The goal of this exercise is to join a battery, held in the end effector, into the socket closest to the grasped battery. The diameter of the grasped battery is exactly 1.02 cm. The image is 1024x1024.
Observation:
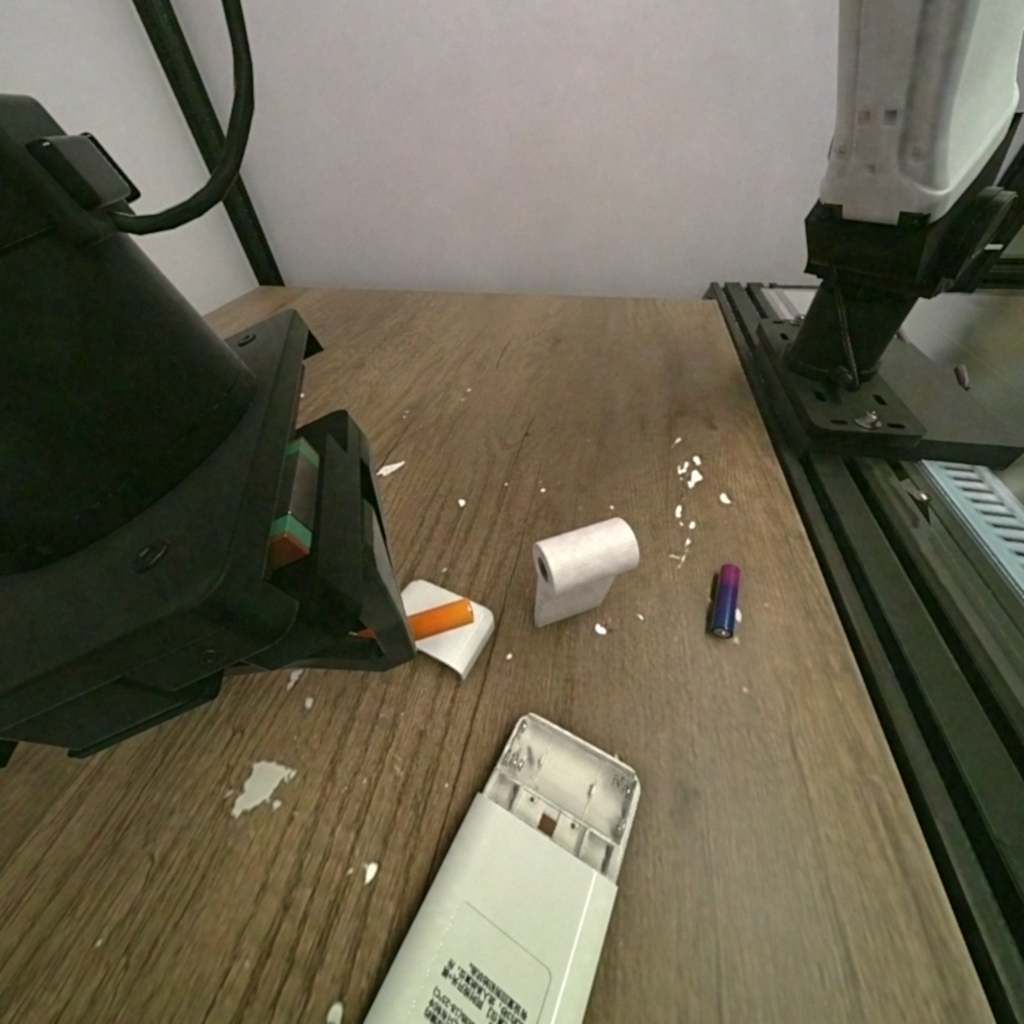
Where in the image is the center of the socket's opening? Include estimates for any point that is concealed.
(542, 569)
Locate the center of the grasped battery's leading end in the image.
(471, 609)
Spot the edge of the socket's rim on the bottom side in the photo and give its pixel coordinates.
(547, 582)
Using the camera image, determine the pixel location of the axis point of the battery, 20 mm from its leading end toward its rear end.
(422, 625)
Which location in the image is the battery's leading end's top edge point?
(468, 596)
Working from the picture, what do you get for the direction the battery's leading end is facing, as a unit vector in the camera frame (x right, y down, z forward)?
[0.95, -0.28, 0.10]
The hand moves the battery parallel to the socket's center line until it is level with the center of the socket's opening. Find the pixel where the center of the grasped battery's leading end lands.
(547, 583)
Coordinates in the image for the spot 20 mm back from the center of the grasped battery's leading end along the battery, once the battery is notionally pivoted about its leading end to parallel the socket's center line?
(421, 626)
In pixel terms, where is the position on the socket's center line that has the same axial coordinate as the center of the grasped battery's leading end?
(467, 594)
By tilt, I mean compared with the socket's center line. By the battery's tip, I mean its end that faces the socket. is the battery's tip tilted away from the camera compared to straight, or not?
no
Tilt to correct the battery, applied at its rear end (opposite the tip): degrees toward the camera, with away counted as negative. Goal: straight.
6°
